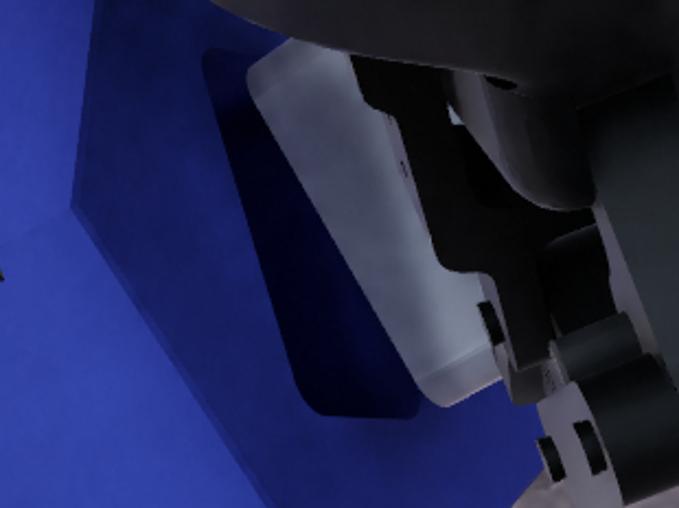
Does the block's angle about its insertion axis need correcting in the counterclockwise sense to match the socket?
No.

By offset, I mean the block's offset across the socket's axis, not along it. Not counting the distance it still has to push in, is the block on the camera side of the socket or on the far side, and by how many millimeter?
On the far side, 3 mm.

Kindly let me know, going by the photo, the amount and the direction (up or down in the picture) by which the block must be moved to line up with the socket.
Up, 3 mm

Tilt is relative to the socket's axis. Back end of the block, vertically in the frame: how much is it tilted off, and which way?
5.3°, up
